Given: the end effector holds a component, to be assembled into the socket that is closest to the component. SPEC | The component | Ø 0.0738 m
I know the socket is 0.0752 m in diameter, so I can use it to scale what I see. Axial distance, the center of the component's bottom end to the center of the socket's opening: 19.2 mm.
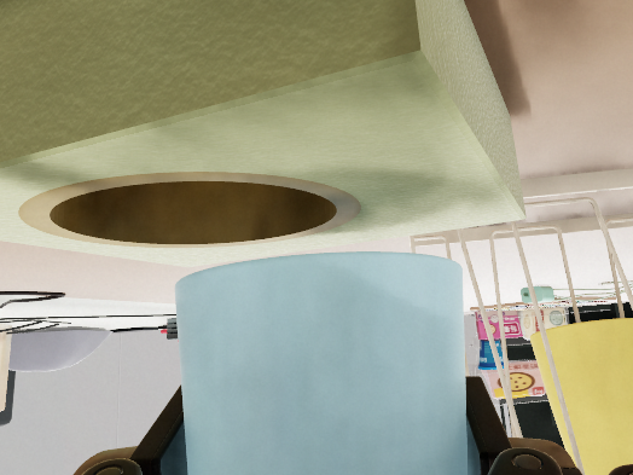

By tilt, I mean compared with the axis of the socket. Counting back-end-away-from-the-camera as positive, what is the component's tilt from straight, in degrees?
-3 degrees
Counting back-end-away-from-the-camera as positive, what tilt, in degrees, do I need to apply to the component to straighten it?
3 degrees
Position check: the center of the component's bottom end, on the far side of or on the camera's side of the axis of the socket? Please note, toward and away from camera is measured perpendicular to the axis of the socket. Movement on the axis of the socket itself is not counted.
Camera's side
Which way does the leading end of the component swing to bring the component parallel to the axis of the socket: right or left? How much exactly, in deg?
Left, 1 degree
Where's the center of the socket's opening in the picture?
[201, 219]
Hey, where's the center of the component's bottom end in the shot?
[320, 280]
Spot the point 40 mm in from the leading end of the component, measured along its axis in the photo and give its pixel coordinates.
[328, 446]
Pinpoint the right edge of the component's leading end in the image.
[454, 274]
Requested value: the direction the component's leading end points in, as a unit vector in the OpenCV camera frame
[-0.07, -0.95, 0.31]
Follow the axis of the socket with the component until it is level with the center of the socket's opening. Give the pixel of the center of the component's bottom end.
[315, 209]
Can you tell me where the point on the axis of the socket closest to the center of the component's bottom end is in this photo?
[201, 289]
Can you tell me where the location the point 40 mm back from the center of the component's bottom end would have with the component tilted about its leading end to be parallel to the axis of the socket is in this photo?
[329, 445]
